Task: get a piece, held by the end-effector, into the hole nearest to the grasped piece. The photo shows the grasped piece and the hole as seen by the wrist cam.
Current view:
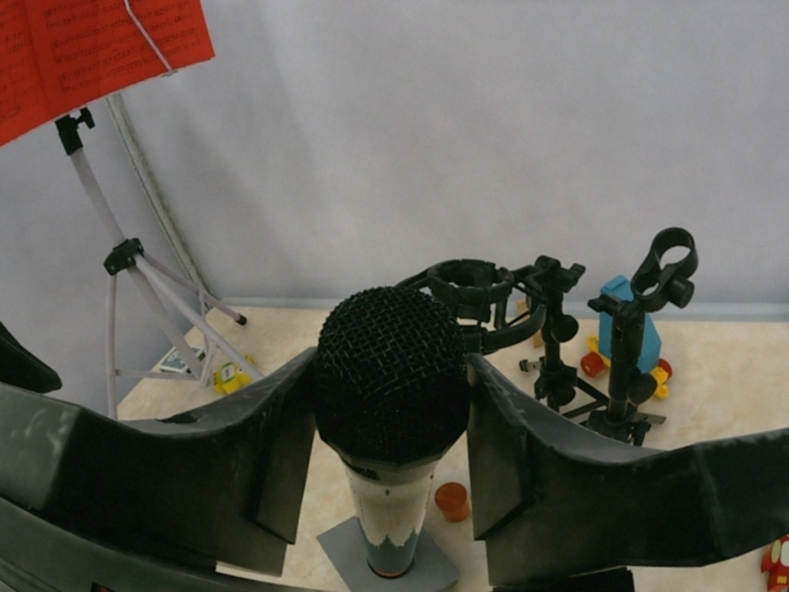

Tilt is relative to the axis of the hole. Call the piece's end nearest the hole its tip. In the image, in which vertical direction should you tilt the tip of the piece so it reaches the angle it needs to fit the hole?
Up

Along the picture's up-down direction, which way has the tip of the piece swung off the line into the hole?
Downward

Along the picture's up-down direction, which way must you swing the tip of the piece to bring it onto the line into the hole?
Upward

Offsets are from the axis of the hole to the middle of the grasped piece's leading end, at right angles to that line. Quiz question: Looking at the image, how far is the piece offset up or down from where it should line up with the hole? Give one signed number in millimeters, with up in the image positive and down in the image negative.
-1.6 mm

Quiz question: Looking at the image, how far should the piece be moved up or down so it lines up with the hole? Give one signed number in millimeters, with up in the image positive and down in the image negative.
+1.6 mm

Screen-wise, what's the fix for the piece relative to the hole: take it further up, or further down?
Take it further up on the screen.
